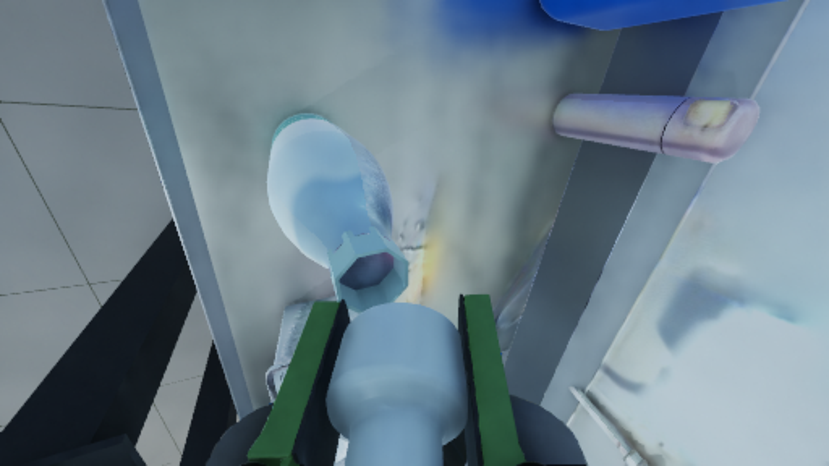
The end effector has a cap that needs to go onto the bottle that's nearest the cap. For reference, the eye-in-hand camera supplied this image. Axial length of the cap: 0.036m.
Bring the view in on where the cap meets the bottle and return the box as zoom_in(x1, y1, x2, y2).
zoom_in(290, 126, 630, 466)
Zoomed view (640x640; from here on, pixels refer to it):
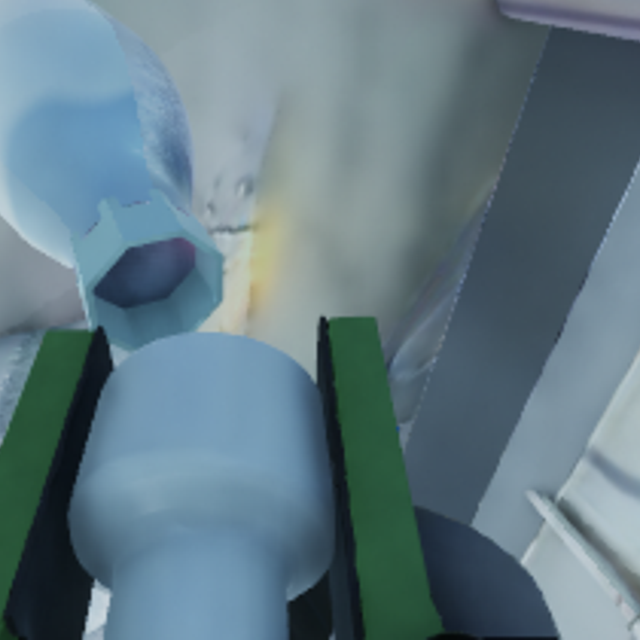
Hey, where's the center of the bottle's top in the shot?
(159, 295)
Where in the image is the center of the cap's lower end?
(212, 411)
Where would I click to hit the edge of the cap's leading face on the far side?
(239, 480)
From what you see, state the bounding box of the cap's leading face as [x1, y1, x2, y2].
[102, 325, 322, 481]
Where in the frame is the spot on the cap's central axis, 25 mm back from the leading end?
(199, 592)
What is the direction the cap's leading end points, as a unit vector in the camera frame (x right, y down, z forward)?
[0.02, -0.46, 0.89]
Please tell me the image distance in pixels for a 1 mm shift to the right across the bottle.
5.2
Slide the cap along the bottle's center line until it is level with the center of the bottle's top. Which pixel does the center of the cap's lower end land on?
(163, 308)
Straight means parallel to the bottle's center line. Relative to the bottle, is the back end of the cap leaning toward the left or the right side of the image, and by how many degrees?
Toward the left side, 23 degrees
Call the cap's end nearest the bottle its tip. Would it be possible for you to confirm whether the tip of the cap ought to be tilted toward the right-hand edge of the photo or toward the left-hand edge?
It ought to be tilted toward the left-hand edge.
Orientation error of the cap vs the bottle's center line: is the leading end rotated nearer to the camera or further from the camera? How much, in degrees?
further, 8°
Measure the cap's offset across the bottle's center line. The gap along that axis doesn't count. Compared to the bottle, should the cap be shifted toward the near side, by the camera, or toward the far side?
Toward the near side, 3.5 mm.
